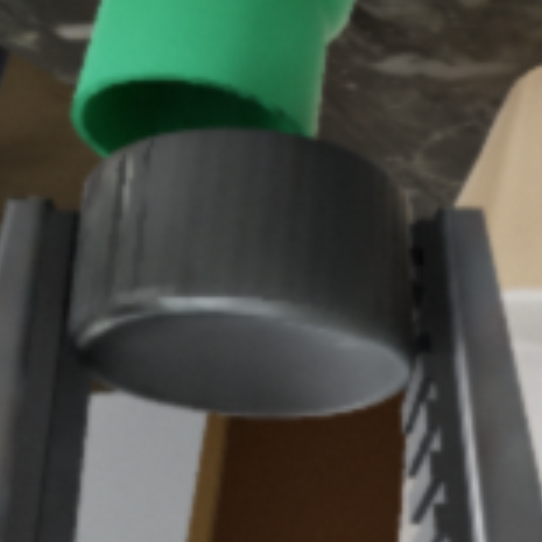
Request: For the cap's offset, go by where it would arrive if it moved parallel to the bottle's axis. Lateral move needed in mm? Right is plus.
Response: -7.3 mm
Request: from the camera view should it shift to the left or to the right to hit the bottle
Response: to the left
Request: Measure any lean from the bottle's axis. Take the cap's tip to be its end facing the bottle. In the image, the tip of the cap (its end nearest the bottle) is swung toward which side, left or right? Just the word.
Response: left
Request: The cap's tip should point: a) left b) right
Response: b
